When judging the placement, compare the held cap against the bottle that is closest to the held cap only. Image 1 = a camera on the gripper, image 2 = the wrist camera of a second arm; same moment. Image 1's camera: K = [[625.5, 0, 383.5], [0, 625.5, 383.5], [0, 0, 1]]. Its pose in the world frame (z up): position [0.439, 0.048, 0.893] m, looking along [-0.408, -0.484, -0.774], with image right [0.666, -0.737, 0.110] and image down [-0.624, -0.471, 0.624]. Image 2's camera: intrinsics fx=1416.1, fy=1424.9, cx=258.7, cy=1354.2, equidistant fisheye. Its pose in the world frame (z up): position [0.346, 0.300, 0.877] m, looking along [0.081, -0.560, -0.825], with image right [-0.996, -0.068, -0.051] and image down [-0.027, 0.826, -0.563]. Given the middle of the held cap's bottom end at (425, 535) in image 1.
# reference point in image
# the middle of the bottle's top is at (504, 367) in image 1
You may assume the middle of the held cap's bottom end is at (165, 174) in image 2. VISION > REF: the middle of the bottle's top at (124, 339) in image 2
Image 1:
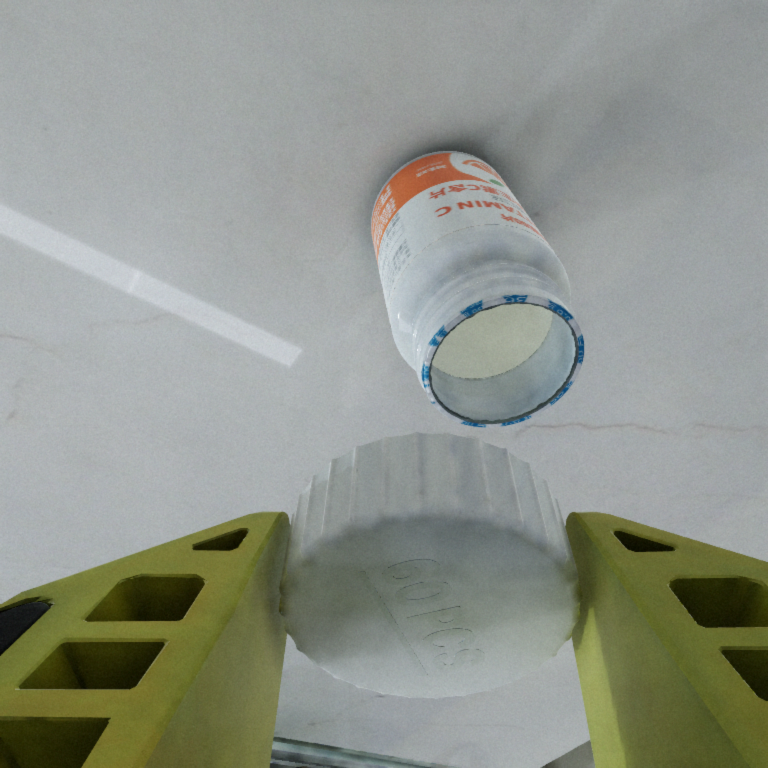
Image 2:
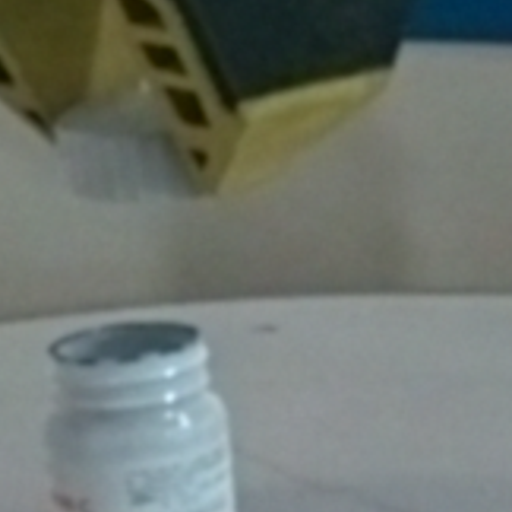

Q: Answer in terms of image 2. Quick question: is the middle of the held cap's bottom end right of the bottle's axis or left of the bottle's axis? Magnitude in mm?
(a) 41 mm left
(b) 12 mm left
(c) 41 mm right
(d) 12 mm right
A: d
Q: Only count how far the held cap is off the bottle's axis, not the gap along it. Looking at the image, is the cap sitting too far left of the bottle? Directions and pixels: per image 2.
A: No
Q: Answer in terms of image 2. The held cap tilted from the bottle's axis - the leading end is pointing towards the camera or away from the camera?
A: away
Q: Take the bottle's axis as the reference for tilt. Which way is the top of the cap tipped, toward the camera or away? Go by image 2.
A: toward
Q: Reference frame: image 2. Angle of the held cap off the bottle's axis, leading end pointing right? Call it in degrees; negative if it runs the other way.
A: -0.2
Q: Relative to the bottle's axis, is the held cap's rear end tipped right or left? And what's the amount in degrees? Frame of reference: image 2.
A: 0.2 degrees right
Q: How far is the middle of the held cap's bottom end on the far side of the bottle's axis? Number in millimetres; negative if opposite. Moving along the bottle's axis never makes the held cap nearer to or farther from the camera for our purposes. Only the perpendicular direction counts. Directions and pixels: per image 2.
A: -21
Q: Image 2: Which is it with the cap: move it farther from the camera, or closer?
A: Move it farther from the camera, 21 mm.
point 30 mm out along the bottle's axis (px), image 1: (547, 469)
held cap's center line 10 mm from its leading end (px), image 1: (427, 588)
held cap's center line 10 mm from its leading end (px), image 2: (161, 131)
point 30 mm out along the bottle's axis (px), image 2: (111, 220)
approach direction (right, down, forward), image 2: [0.05, 0.56, 0.82]
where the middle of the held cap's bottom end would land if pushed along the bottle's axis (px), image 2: (180, 356)
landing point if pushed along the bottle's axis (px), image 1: (392, 370)
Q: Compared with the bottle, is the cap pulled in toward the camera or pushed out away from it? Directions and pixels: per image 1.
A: Pulled in
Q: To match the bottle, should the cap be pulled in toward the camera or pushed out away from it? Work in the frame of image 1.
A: Pushed out
